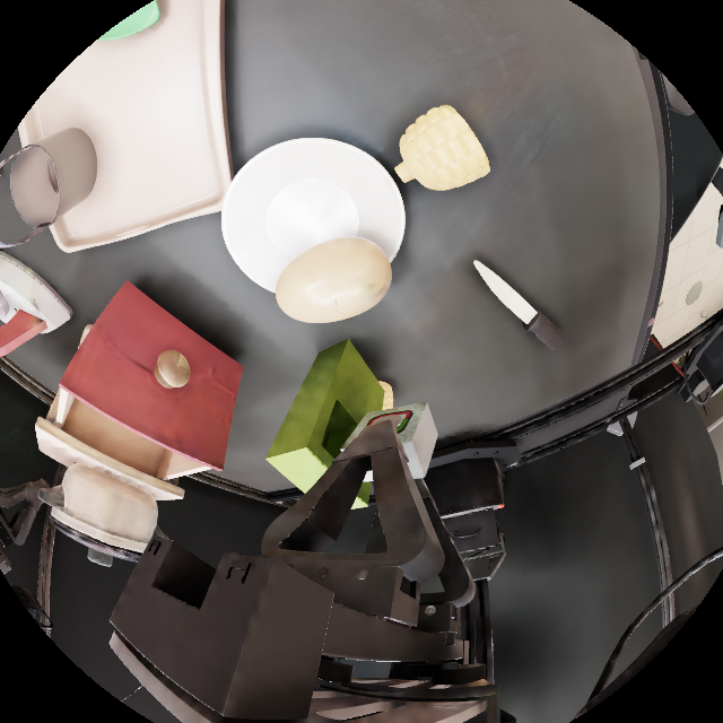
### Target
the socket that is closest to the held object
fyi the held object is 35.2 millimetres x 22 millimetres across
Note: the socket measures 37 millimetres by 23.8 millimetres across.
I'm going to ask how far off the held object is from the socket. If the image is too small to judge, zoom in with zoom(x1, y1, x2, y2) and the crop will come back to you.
zoom(240, 330, 450, 540)
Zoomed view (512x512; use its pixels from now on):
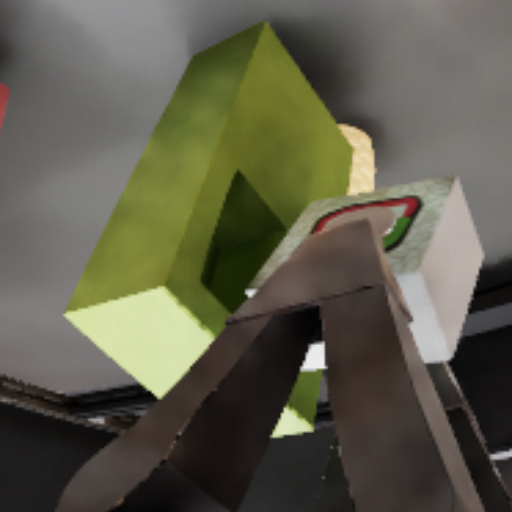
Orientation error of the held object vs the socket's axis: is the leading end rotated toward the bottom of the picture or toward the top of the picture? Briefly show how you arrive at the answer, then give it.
Leading end at (297, 282)
30 mm back along its center line: (426, 266)
If it were straight, that would be at (423, 243)
The difference has a component of 23.1 px toward the bottom of the picture
At about 4.97 px/mm, that's 23.1 / 4.97 = 4.6 mm
Its rear end leans asin(4.6 / 30) = 9° that way, so its leading end points toward the top of the picture
Final answer: Up
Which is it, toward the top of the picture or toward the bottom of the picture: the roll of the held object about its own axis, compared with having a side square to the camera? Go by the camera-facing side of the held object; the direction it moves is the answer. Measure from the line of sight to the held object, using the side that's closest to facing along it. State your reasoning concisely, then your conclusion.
Across its leading end, its midline runs from (279, 242) to (314, 319)
Square to the camera, that would run from (292, 235) to (302, 329)
So it's rolled about 33° toward the bottom of the picture
Final answer: Down
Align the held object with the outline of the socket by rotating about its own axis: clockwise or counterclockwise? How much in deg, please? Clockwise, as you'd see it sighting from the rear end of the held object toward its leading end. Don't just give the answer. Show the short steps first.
Across its leading end, its midline runs from (279, 242) to (314, 319)
Matched to the socket, that would run from (274, 251) to (318, 310)
So it's rolled about 15° clockwise
Final answer: 15 degrees counterclockwise
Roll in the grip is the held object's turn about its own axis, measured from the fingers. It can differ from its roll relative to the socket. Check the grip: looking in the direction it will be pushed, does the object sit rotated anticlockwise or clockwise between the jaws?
It sits rotated clockwise between the jaws.
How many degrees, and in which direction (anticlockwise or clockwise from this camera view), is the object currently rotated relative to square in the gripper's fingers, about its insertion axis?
14°, clockwise
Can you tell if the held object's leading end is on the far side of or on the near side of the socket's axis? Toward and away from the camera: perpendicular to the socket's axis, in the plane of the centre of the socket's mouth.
Near side
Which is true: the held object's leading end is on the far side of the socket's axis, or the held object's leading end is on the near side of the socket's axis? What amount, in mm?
4.5 mm to the near side
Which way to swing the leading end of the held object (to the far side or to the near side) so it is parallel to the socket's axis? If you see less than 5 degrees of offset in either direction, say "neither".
neither
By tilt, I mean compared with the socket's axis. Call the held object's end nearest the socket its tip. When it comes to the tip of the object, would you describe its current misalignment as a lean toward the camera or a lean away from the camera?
Away
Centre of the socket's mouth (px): (248, 252)
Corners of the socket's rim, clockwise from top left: (236, 166), (288, 230), (261, 345), (197, 279)
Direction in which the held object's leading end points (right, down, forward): [-0.85, 0.23, 0.48]
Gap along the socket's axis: 12.6 mm
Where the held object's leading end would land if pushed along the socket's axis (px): (250, 295)
